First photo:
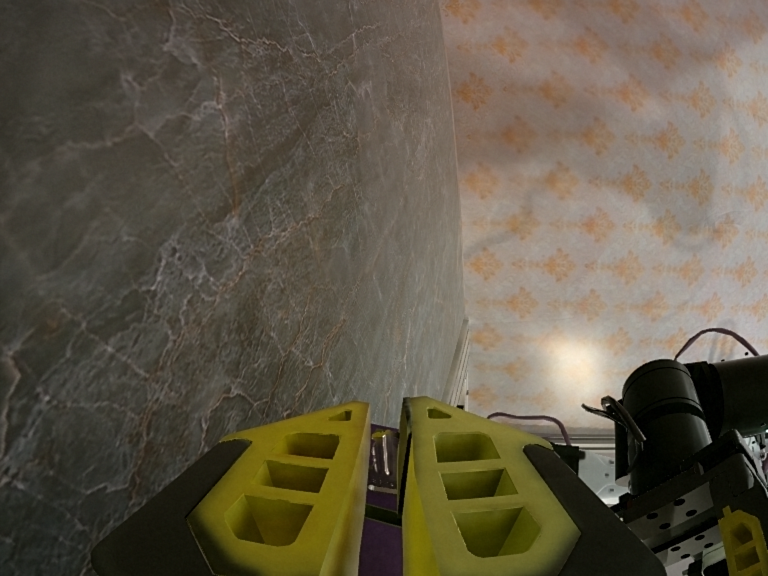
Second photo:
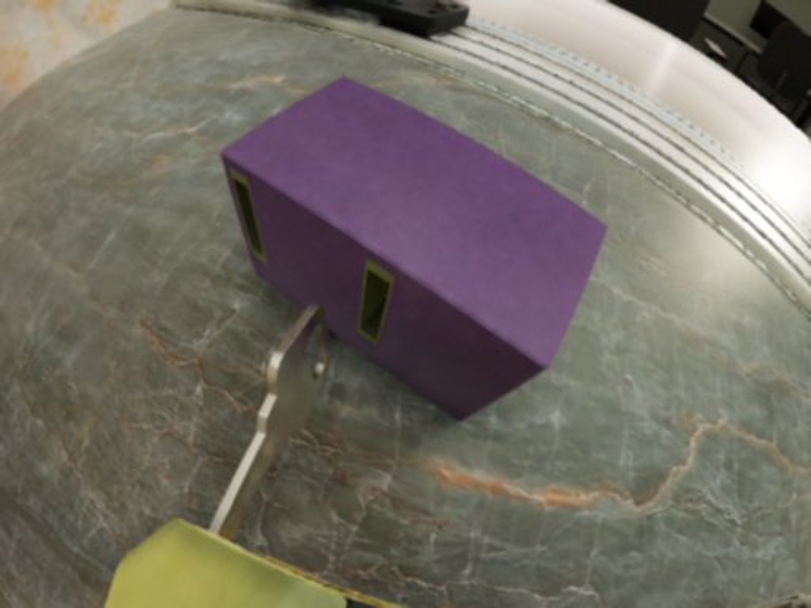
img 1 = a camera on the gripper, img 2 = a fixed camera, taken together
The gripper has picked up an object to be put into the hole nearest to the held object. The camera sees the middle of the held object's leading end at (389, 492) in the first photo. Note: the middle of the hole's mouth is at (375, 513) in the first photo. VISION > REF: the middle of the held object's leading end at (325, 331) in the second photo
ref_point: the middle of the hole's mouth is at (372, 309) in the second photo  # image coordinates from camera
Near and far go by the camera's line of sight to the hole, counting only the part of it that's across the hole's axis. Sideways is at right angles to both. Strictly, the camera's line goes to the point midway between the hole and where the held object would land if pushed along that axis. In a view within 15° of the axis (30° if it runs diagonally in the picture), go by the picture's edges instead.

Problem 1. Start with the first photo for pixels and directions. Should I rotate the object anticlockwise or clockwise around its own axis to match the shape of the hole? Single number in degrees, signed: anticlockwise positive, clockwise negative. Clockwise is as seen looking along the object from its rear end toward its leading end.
-10.5

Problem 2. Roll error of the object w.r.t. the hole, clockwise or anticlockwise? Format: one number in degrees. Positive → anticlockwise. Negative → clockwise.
10.5

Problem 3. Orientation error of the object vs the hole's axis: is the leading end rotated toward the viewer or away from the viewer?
Away

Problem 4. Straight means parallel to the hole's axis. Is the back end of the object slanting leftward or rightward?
It slants rightward.

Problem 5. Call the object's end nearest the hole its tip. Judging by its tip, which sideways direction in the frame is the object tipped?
Left

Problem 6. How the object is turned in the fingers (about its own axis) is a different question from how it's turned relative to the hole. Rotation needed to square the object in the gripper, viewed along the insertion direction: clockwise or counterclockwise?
Counterclockwise
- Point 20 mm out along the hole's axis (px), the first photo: (367, 483)
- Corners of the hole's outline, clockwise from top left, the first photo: (344, 498), (414, 517), (409, 528), (338, 508)
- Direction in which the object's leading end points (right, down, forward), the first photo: [0.02, 0.72, 0.69]
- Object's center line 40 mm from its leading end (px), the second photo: (228, 519)
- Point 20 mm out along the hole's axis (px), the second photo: (315, 377)
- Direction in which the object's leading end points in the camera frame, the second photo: [0.29, -0.70, 0.65]
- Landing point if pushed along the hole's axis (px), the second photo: (362, 288)
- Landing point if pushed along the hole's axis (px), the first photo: (393, 510)

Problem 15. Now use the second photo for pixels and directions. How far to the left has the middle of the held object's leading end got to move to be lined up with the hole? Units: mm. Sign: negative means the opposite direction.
-4.6

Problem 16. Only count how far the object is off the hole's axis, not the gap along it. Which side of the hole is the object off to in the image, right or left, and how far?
Left, 4.6 mm

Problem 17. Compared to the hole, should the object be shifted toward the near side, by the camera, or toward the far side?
Toward the far side, 4.9 mm.

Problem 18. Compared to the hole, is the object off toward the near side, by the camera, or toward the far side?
Toward the near side, 4.9 mm.
